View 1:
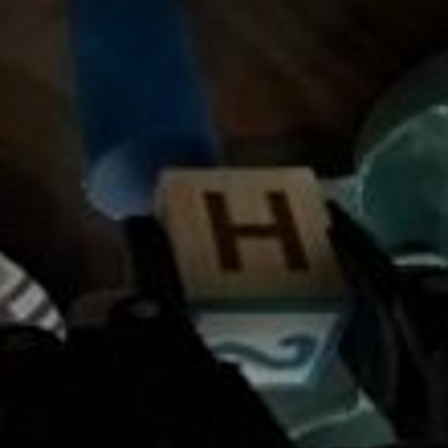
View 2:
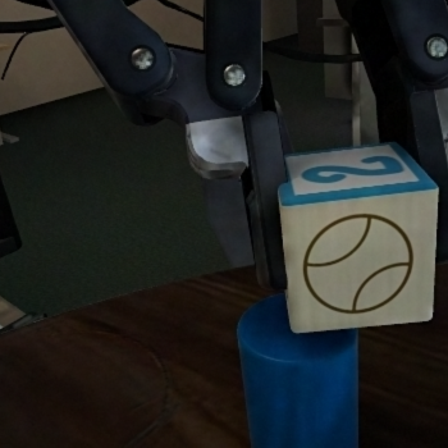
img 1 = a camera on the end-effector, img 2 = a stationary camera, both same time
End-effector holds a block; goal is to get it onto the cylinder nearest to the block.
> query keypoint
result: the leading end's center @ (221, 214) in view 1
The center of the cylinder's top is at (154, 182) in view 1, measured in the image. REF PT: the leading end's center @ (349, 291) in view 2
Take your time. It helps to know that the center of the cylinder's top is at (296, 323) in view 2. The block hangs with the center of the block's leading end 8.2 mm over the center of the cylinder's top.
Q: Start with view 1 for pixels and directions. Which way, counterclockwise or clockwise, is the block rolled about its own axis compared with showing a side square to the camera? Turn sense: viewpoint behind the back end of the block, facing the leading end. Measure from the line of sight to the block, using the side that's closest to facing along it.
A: clockwise
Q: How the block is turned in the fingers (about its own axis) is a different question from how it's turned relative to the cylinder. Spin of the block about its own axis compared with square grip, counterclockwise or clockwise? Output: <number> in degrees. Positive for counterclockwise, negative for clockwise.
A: -7
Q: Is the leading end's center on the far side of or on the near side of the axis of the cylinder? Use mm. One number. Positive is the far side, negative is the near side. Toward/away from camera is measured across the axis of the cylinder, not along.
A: 4
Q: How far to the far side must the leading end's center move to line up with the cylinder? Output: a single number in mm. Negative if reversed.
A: -4
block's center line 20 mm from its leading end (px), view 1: (242, 298)
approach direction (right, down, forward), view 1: [-0.07, -0.71, 0.70]
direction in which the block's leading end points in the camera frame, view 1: [-0.07, -0.70, 0.71]
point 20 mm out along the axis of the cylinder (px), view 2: (291, 252)
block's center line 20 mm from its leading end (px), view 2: (347, 215)
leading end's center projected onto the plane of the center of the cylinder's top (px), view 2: (349, 320)
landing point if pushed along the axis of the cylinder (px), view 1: (214, 183)
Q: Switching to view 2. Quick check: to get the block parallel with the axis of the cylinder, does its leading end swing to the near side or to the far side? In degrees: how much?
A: far side, 1°
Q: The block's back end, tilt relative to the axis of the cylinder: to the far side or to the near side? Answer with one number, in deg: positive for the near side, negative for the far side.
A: -1
